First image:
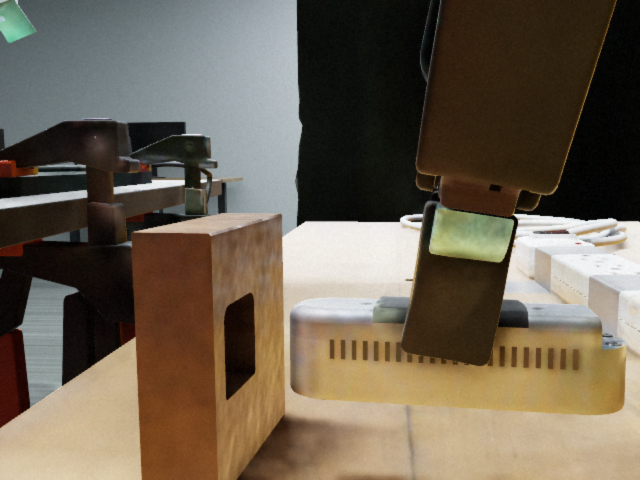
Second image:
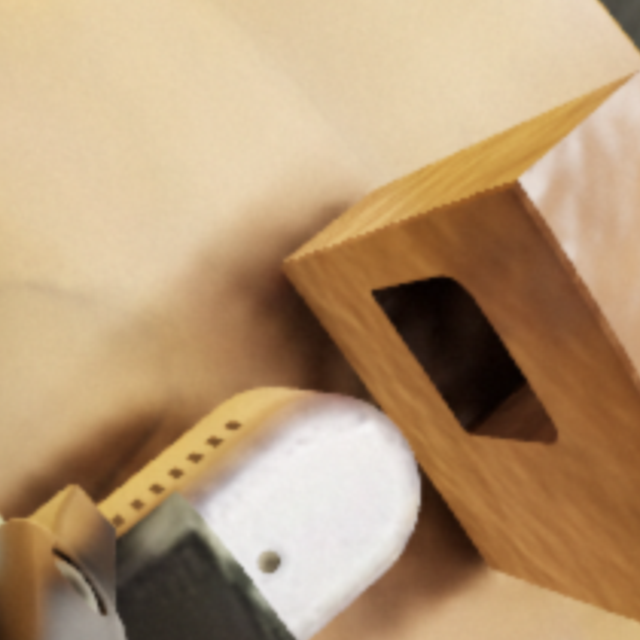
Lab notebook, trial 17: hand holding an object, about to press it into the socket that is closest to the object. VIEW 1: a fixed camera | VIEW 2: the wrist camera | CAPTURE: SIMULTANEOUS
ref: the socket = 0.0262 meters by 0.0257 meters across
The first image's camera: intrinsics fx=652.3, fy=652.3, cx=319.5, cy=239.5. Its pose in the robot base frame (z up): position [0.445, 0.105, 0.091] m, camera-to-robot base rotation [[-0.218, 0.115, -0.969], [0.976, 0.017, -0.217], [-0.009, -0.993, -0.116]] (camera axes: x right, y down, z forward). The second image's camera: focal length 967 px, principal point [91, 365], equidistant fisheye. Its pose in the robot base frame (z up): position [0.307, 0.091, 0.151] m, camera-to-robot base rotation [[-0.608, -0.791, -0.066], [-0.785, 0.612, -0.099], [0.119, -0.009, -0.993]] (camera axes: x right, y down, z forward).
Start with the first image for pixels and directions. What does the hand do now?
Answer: Shift the object 2.6 mm away from the camera. Then slide it straight in.

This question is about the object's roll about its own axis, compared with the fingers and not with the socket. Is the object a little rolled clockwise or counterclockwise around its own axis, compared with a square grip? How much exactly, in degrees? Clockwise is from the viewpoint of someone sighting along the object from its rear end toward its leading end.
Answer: clockwise, 3°
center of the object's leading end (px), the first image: [291, 344]
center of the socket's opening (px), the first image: [240, 342]
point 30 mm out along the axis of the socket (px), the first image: [342, 348]
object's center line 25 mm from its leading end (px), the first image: [380, 348]
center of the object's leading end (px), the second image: [367, 425]
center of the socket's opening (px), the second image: [462, 362]
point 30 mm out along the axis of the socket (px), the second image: [290, 513]
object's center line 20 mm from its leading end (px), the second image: [246, 532]
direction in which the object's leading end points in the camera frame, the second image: [0.77, -0.63, 0.10]
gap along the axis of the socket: 15.8 mm
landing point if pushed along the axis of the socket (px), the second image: [456, 347]
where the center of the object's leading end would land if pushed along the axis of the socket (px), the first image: [237, 342]

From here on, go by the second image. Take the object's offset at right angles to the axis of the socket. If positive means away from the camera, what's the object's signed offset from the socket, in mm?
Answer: -1.6 mm
